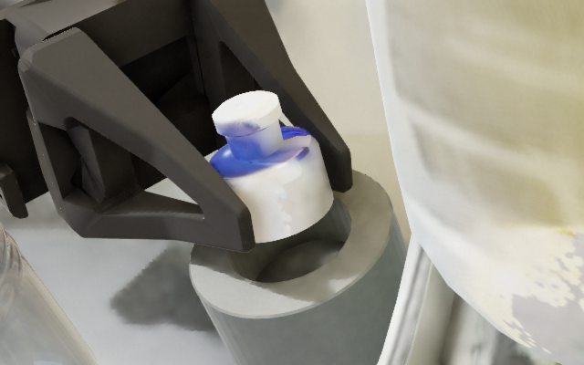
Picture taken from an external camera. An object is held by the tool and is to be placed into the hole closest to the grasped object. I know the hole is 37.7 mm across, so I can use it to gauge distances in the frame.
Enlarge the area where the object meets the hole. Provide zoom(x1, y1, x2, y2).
zoom(160, 60, 440, 340)
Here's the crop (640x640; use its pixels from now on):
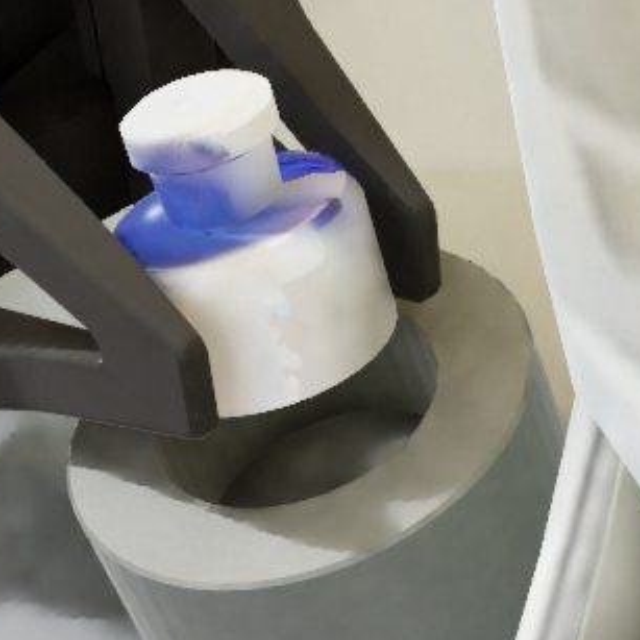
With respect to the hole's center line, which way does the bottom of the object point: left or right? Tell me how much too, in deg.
4.5 degrees left
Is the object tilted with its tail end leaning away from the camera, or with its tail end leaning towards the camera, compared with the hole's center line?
Away
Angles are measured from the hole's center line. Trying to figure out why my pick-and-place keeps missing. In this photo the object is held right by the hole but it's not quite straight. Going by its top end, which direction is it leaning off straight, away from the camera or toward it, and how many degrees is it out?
Away from the camera, 10.1°
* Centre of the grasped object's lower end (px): [270, 344]
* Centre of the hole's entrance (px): [294, 399]
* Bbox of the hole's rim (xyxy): [154, 300, 437, 507]
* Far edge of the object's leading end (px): [245, 292]
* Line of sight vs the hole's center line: 50.8 degrees
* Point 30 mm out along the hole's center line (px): [215, 219]
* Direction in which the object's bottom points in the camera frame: [0.28, 0.85, 0.44]
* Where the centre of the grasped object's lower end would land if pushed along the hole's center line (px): [294, 398]
